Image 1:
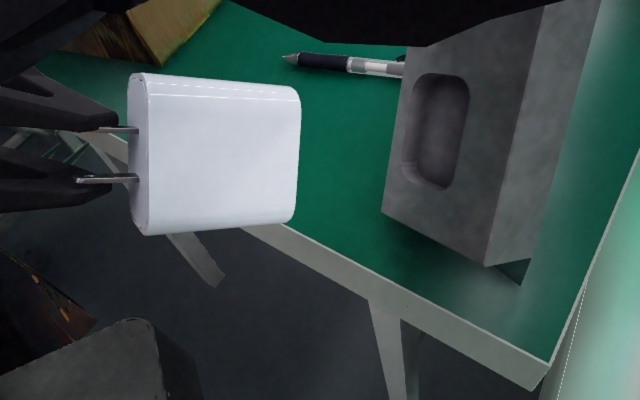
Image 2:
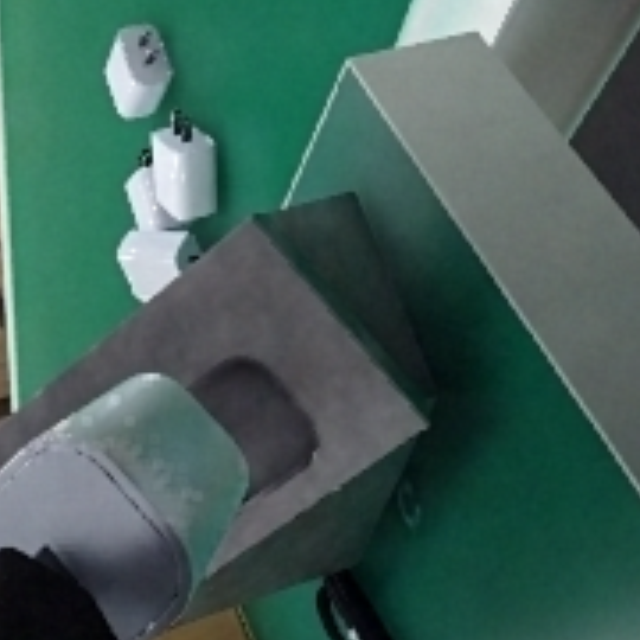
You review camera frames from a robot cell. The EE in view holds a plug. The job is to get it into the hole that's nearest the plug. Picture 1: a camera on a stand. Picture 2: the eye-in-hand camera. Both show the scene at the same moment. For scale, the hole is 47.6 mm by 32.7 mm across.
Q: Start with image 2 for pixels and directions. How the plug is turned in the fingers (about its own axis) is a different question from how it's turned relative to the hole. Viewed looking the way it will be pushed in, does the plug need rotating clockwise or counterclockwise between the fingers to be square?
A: clockwise
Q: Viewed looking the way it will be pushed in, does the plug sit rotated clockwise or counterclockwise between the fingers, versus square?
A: counterclockwise
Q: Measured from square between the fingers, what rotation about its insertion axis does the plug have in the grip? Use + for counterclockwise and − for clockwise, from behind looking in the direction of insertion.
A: 6°
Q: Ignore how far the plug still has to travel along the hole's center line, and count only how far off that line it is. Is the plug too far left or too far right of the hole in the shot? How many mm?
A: Left, 2.3 mm
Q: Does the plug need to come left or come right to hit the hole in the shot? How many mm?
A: Right, 2.3 mm
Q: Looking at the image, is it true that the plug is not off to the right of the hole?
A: Yes
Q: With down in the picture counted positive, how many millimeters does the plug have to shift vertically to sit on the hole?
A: 12.8 mm
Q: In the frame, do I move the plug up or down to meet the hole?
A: down
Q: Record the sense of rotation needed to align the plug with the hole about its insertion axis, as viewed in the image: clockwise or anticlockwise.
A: clockwise
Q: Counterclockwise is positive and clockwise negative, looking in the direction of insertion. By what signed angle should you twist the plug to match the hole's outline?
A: -5°
